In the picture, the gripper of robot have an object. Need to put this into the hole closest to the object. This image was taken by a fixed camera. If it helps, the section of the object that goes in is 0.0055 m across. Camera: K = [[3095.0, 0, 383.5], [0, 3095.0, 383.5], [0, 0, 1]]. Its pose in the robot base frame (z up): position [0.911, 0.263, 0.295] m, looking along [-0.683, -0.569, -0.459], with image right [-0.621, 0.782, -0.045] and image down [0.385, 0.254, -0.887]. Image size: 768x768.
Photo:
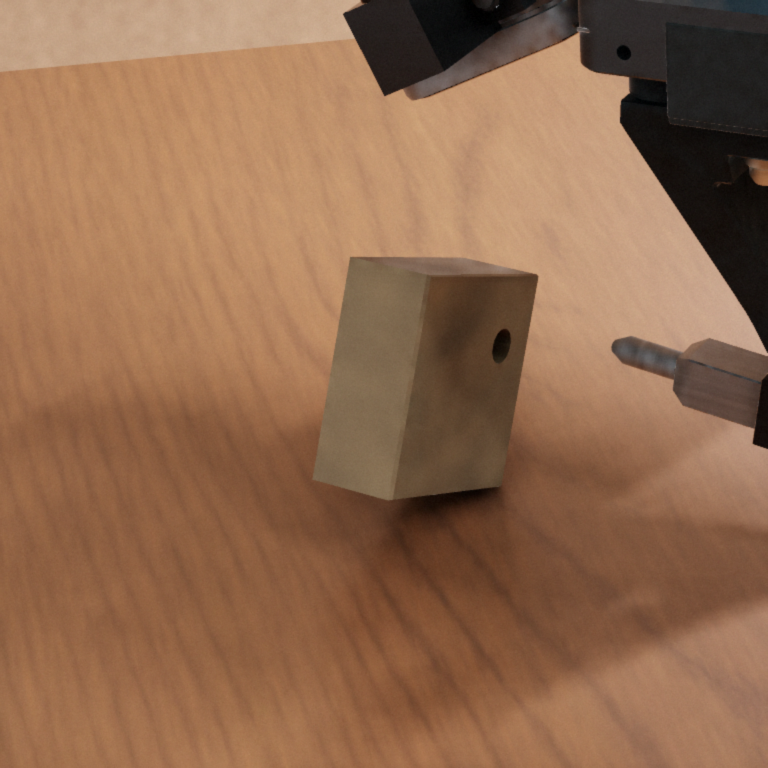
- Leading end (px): (613, 345)
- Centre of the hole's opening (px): (501, 346)
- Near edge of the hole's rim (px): (493, 344)
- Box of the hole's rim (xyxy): [492, 328, 510, 363]
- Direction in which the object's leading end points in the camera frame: [-0.88, -0.29, 0.38]
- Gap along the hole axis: 22.1 mm
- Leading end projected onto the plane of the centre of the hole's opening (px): (511, 321)
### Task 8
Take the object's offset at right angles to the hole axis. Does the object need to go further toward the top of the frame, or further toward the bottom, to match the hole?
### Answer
Further toward the bottom
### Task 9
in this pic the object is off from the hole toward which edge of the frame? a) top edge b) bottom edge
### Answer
a
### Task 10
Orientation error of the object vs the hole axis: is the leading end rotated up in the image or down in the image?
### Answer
Up
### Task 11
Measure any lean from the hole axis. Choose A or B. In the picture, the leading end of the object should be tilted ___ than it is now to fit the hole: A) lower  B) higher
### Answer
A
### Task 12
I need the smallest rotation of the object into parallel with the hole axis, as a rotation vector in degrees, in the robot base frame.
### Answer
[7, 1, -4]
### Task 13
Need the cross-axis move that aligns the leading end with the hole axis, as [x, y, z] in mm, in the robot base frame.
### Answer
[3.8, 0.4, -3.7]
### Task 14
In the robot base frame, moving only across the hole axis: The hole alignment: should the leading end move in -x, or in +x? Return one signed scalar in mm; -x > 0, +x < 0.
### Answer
-3.8
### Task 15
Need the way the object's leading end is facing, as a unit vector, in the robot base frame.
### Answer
[0.17, -0.98, 0.12]
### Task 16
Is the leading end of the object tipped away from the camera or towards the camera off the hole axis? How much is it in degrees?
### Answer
Towards, 7°
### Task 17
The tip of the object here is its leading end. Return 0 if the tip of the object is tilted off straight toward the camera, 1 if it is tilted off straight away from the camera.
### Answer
0
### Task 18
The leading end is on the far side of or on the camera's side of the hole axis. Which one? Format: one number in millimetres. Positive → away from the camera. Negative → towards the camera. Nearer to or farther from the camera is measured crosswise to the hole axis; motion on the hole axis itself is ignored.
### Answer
1.4
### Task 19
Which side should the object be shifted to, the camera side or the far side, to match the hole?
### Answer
The camera side, 1.4 mm.
